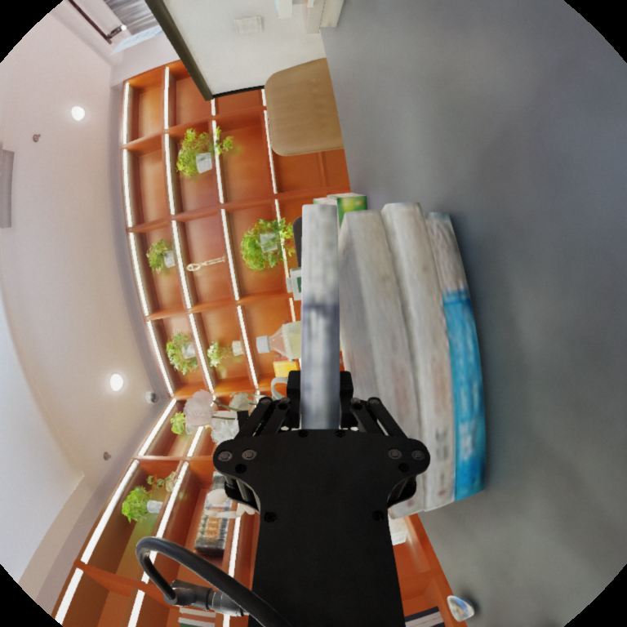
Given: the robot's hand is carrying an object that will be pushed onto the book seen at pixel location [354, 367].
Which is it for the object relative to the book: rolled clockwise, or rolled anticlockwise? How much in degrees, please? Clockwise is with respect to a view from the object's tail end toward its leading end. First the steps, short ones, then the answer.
Across its leading end, its midline runs from [328, 497] to [329, 251]
Matched to the book, that would run from [328, 496] to [329, 251]
So it's rolled about 1° anticlockwise
Answer: anticlockwise, 1°
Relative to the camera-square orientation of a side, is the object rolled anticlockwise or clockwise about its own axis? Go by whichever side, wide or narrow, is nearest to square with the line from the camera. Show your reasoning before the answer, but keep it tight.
Across its leading end, its midline runs from [328, 497] to [329, 251]
Square to the camera, that would run from [329, 504] to [328, 257]
So it's rolled about 7° clockwise
Answer: clockwise
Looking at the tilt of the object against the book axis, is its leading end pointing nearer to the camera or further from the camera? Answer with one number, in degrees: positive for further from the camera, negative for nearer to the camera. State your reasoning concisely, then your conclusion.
If it were straight, the object would be seen about 86° from end-on
It's seen about 86° from end-on
Its tail end leans 86 - 86 = 0°
Answer: 0
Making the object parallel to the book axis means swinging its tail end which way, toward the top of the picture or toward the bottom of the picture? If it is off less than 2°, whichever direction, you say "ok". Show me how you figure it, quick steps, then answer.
Leading end at [330, 380]
20 mm back along its center line: [306, 380]
If it were straight, that would be at [306, 384]
The difference has a component of 3.8 px toward the top of the picture
At about 1.17 px/mm, that's 3.8 / 1.17 = 3.2 mm
Its tail end leans asin(3.2 / 20) = 9° that way, so its leading end points toward the bottom of the picture
Answer: down
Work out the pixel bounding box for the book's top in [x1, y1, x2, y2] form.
[327, 211, 391, 520]
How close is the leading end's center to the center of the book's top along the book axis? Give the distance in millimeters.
25.6 mm
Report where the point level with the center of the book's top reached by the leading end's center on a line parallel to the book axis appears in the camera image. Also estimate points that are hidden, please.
[359, 375]
